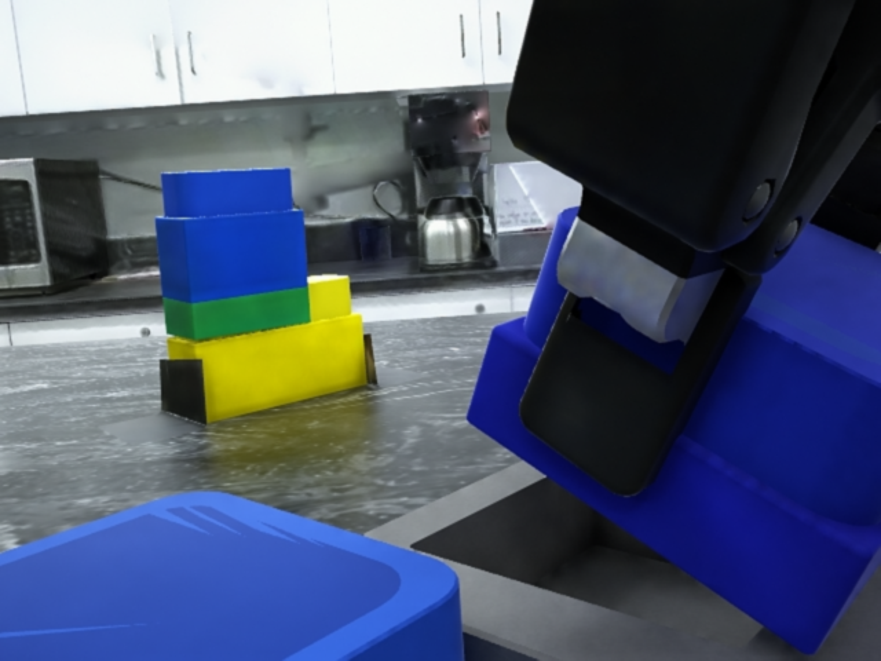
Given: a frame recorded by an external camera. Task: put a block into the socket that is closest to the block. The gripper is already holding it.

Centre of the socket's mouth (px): (646, 526)
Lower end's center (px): (705, 459)
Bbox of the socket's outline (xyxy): [406, 454, 880, 649]
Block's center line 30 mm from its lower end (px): (772, 312)
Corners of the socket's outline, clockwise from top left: (406, 546), (591, 454), (880, 505), (741, 649)
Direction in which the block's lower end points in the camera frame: [-0.23, 0.86, 0.45]
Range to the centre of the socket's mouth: 17.8 cm
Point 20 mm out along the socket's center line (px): (643, 424)
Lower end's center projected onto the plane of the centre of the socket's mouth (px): (706, 542)
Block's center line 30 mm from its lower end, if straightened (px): (702, 292)

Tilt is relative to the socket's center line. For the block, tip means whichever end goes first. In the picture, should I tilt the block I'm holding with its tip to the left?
No

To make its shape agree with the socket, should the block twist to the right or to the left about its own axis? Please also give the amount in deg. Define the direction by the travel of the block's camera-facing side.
Left, 1 degree

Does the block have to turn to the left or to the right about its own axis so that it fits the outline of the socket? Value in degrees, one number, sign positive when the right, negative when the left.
-1

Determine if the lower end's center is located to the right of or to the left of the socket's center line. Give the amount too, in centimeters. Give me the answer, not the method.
Right, 1.1 cm

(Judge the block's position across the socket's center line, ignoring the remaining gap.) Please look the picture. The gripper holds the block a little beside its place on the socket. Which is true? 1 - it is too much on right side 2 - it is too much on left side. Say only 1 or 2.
1

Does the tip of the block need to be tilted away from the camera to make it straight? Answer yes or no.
no

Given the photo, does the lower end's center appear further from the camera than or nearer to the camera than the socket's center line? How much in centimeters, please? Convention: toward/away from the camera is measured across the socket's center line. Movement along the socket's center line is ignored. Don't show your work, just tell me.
Nearer, 0.7 cm

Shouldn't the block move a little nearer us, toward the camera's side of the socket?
No

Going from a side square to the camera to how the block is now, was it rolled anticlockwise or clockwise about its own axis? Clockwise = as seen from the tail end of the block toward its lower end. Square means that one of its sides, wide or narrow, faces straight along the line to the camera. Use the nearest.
Clockwise
